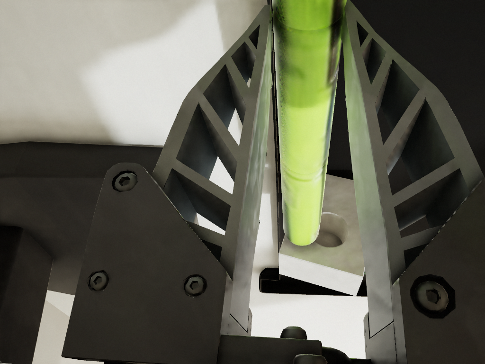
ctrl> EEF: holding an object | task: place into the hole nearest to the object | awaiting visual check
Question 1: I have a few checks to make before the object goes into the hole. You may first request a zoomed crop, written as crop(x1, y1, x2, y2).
crop(230, 130, 390, 290)
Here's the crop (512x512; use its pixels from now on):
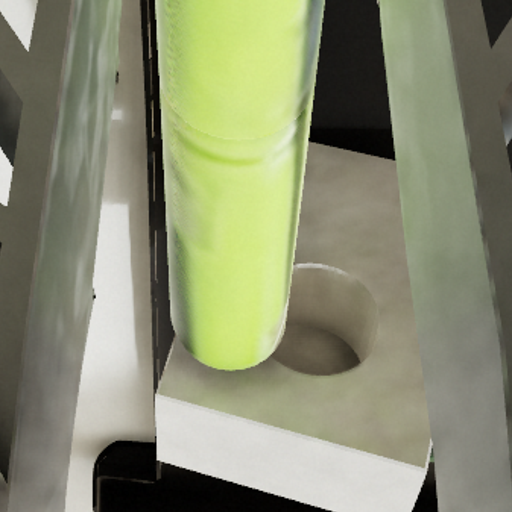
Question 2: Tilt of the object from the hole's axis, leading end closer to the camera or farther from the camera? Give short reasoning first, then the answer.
Leading end at (229, 321)
50 mm back along its center line: (235, 164)
If it were straight, that would be at (239, 149)
The difference has a component of 15.2 px closer to the camera
At about 5.99 px/mm, that's 15.2 / 5.99 = 2.5 mm
Its back end leans asin(2.5 / 50) = 3° that way, so its leading end points farther from the camera
Final answer: Farther
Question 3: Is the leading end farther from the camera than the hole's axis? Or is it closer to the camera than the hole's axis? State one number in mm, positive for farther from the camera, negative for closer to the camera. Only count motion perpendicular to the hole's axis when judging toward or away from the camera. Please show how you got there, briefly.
Leading end at (229, 321), hole at (314, 318)
Gap along the axis ≈ 3.2 mm
Pushed straight in, it lands at (228, 330)
Its miss has a component of 23.7 px closer to the camera
Scale that way ≈ 5.22 px/mm
Offset = 23.7 / 5.22 = 4.5 mm
Final answer: -4.5
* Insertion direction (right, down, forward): [0.09, 0.57, 0.82]
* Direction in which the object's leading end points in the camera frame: [0.10, 0.53, 0.84]
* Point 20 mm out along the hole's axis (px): (325, 257)
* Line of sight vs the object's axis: 25°
